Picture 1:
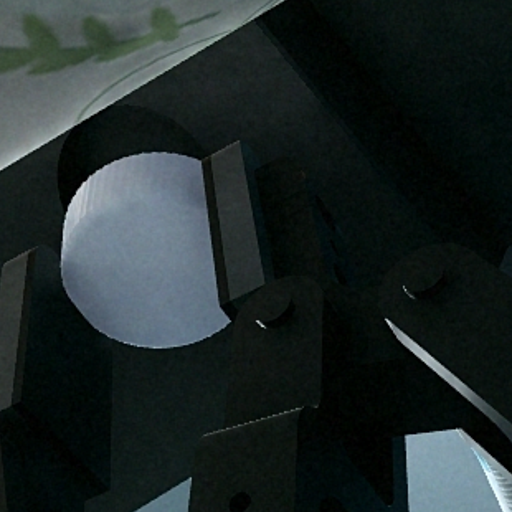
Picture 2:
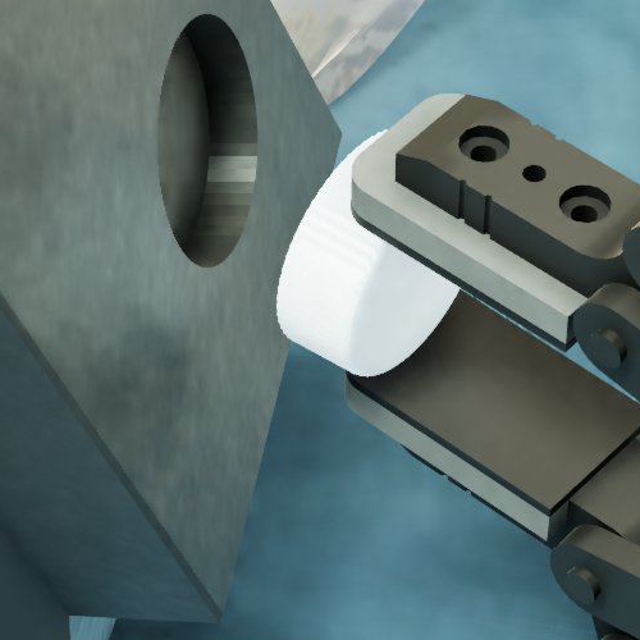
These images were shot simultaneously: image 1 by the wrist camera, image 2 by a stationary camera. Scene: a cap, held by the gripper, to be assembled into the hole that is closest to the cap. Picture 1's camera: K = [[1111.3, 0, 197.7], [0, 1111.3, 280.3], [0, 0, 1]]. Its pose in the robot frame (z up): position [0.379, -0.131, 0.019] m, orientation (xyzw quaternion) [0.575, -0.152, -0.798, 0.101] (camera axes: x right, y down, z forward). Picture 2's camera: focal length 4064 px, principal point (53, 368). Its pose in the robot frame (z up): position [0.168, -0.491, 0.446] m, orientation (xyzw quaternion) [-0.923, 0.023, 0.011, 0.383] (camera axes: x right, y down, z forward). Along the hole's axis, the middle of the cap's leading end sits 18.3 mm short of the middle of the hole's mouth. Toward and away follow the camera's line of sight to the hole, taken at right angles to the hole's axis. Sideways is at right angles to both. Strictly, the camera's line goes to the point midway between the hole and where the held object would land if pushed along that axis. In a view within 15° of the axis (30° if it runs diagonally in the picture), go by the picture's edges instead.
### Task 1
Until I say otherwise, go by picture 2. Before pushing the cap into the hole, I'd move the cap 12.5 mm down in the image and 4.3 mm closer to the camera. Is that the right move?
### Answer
No. That move goes the wrong way. Tilt the cap's back end 26 deg up in the image and 5 deg farther from the camera, pivoting on its leading end. Shift the cap 12.5 mm up in the image and 4.3 mm closer to the camera. Then slide it straight in.
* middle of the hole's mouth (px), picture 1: (137, 193)
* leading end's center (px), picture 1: (159, 234)
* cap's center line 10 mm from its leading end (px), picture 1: (158, 269)
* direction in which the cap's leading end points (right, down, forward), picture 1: [-0.02, -0.59, 0.81]
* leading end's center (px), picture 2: (348, 235)
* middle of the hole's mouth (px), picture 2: (208, 141)
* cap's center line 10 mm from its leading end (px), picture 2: (409, 268)
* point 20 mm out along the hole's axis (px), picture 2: (348, 140)
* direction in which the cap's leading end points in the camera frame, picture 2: [-0.77, -0.46, 0.44]
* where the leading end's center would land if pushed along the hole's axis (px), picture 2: (221, 234)
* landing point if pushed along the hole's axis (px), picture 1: (202, 196)
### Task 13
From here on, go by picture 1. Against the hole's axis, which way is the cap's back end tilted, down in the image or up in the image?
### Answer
down
